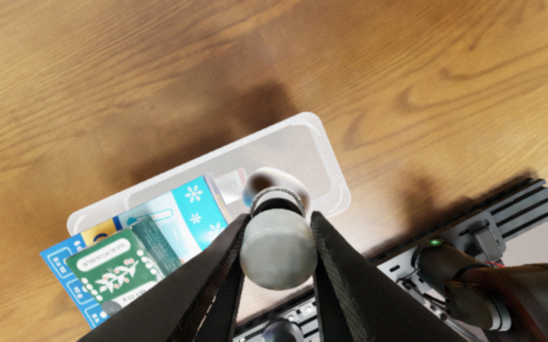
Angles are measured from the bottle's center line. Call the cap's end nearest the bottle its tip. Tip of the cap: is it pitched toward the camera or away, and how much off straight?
Toward, 13°
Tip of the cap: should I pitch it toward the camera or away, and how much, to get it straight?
Away, 13°
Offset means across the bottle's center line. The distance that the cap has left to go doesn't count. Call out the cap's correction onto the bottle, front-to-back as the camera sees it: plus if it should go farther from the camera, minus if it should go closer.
-5.5 mm
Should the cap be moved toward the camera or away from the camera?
toward the camera
